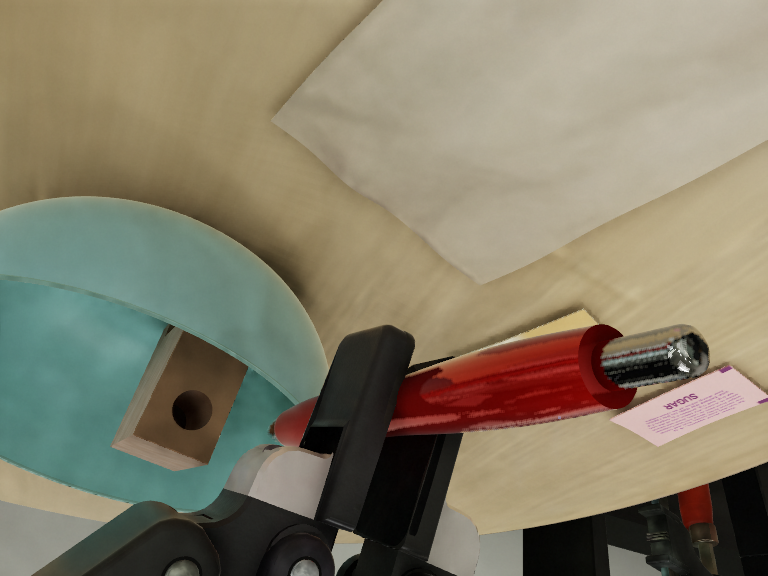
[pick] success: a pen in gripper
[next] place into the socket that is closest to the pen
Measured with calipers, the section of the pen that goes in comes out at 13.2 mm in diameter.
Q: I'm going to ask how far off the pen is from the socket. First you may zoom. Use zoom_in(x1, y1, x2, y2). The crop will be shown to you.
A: zoom_in(100, 340, 320, 560)
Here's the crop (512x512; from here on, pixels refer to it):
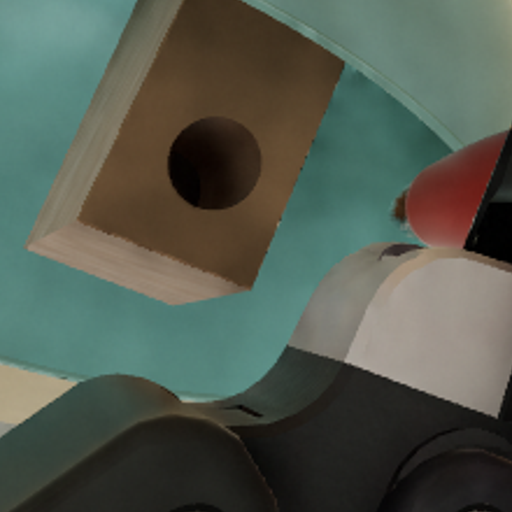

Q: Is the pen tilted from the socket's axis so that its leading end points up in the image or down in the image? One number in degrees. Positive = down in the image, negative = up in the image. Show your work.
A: Leading end at x=403, y=214
20 mm back along its center line: x=462, y=202
If it were straight, that would be at x=465, y=197
The difference has a component of 3.5 px down in the image
At about 8.73 px/mm, that's 3.5 / 8.73 = 0.4 mm
Its rear end leans asin(0.4 / 20) = 1° that way, so its leading end points up in the image
So: -1

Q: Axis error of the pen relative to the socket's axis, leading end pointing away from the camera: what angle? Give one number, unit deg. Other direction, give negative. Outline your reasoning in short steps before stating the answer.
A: Leading end at x=403, y=214
20 mm back along its center line: x=462, y=202
If it were straight, that would be at x=465, y=197
The difference has a component of 4.5 px closer to the camera
At about 8.07 px/mm, that's 4.5 / 8.07 = 0.6 mm
Its rear end leans asin(0.6 / 20) = 2° that way, so its leading end points farther from the camera
So: +2

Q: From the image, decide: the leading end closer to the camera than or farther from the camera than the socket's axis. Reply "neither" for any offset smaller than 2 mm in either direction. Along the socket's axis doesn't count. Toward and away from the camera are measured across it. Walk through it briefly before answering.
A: Leading end at x=403, y=214, socket at x=215, y=163
Gap along the axis ≈ 57.0 mm
Pushed straight in, it lands at x=273, y=249
Its miss has a component of 28.1 px farther from the camera
Scale that way ≈ 6.4 px/mm
Offset = 28.1 / 6.4 = 4.4 mm
So: farther
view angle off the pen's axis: 20°
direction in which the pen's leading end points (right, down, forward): [-0.49, 0.26, 0.83]
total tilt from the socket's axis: 2°
